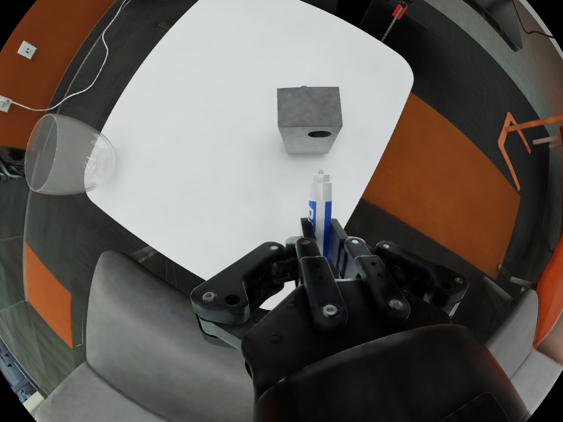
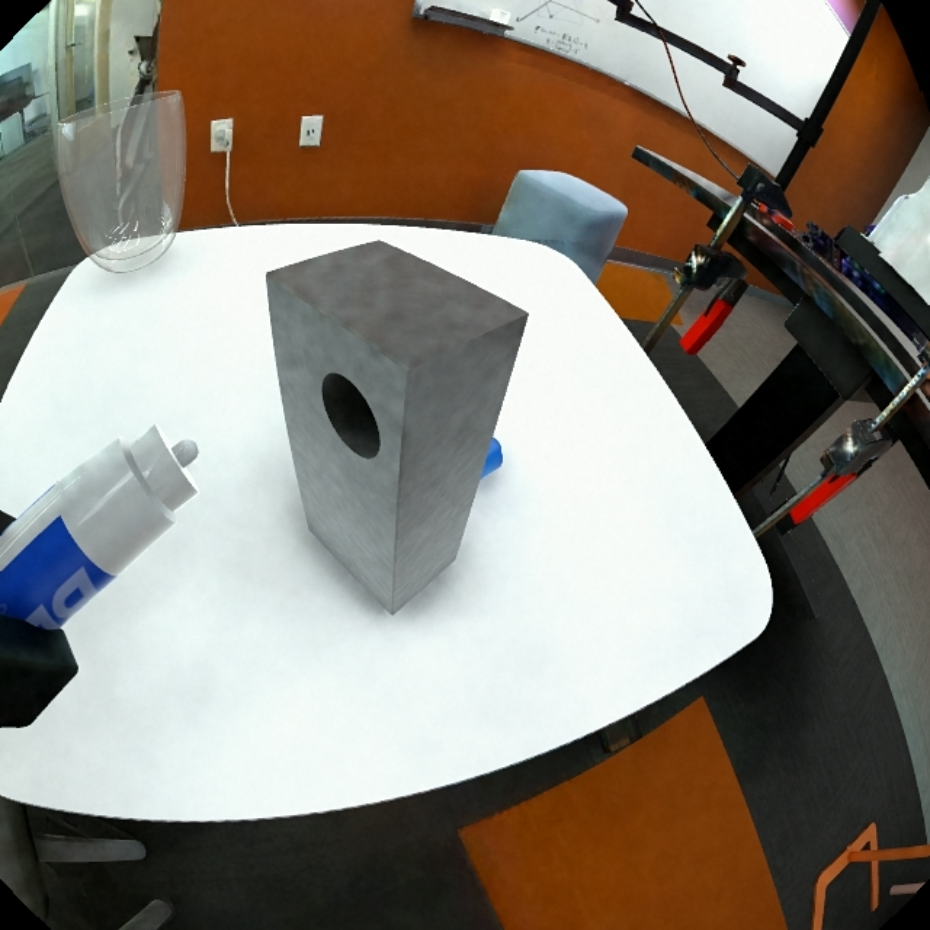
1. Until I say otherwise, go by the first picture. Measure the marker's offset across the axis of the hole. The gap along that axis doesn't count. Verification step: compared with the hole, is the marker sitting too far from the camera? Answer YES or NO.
NO
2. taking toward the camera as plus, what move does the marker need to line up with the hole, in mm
-11.6 mm
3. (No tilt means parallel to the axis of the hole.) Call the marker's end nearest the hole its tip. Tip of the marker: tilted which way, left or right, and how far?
2.9° to the right
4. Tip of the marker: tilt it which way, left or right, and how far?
2.9° to the left
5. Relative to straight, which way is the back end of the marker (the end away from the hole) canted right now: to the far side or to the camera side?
Far side
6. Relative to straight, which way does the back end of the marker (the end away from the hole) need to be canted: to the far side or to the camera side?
Camera side
